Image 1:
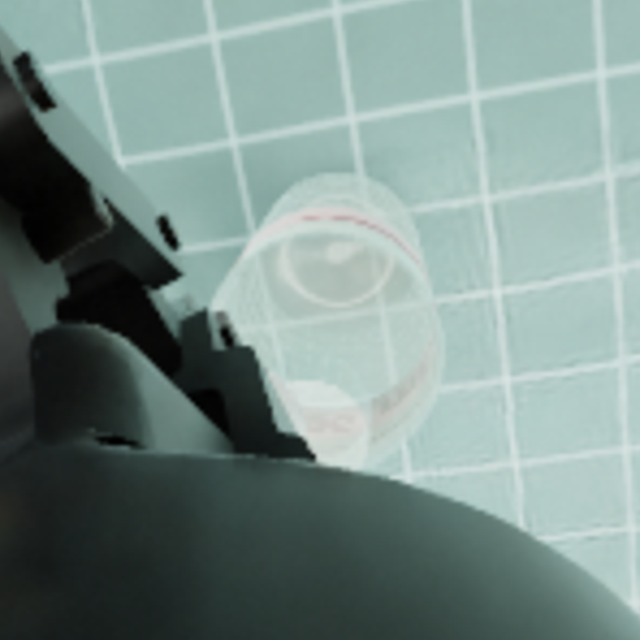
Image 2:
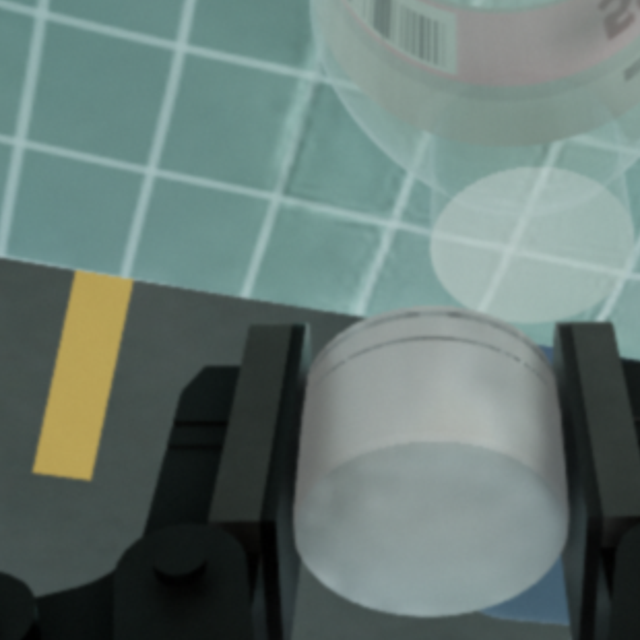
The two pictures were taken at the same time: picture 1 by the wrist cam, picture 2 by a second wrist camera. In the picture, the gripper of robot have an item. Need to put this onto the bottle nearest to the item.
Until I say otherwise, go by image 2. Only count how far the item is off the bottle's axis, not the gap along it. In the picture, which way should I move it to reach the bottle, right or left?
right
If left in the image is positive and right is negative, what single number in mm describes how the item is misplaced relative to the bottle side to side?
+13.2 mm
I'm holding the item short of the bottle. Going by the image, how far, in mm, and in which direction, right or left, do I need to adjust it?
13.2 mm, right
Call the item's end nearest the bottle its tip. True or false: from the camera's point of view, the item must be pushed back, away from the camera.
False
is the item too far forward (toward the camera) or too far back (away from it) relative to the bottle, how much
too far back, 9.0 mm
